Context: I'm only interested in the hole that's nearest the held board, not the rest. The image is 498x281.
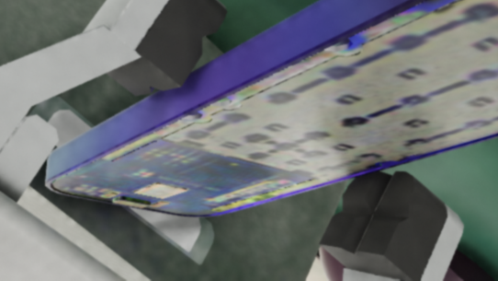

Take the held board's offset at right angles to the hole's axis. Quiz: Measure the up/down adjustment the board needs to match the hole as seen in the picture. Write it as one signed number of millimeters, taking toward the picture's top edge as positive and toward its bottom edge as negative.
+2.3 mm
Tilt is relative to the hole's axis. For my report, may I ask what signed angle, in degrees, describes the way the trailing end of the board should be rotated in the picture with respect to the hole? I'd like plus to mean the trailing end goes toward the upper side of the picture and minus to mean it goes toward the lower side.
-5°
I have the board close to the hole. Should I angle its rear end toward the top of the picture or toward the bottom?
Bottom
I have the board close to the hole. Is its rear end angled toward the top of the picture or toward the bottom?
Top
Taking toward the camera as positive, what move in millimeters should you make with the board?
-2.3 mm
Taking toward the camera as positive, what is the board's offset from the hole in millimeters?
2.3 mm
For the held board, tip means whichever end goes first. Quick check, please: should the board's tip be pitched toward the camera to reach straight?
No
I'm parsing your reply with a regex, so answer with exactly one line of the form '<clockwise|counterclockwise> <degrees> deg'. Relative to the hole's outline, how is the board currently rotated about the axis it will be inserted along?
counterclockwise 27 deg
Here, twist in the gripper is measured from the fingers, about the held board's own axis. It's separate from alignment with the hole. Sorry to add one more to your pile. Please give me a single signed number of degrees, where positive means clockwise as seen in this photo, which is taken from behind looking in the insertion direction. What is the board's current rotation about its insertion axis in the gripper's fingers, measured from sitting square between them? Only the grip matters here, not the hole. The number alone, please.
-25
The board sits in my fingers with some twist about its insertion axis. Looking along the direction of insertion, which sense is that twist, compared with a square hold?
Counterclockwise
